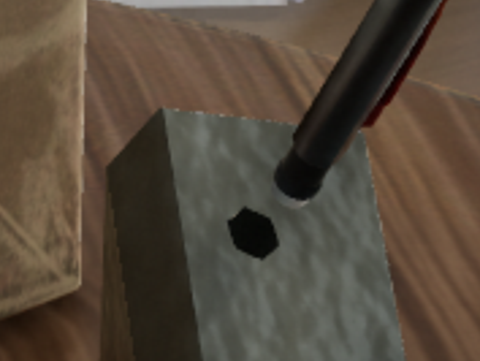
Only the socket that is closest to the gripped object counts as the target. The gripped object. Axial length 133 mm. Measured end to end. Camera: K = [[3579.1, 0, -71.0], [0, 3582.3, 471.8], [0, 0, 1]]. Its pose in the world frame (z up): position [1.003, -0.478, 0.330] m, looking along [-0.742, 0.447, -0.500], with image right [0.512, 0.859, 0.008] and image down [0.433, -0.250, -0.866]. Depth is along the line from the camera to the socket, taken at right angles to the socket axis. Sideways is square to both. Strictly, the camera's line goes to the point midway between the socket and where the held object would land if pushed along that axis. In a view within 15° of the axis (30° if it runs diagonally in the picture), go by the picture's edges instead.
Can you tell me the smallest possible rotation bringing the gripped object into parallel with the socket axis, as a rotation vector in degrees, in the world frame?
[-2, 10, 0]
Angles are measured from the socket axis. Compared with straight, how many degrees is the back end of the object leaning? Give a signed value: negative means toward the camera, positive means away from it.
+3°
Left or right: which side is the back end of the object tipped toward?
Left
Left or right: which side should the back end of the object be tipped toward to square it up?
Right
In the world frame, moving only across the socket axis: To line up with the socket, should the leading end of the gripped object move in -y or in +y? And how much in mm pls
-y, 1.2 mm
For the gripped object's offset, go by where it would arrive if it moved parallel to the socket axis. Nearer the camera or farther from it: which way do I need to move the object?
Nearer the camera.
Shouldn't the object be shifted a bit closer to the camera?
Yes
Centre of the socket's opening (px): [253, 233]
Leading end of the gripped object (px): [288, 193]
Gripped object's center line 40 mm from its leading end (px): [388, 30]
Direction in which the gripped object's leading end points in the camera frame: [-0.30, 0.55, 0.78]
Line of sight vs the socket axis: 41°
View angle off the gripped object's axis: 45°
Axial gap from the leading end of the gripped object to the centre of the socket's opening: 10.9 mm
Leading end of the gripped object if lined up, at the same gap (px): [285, 201]
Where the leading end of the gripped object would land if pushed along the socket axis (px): [256, 226]
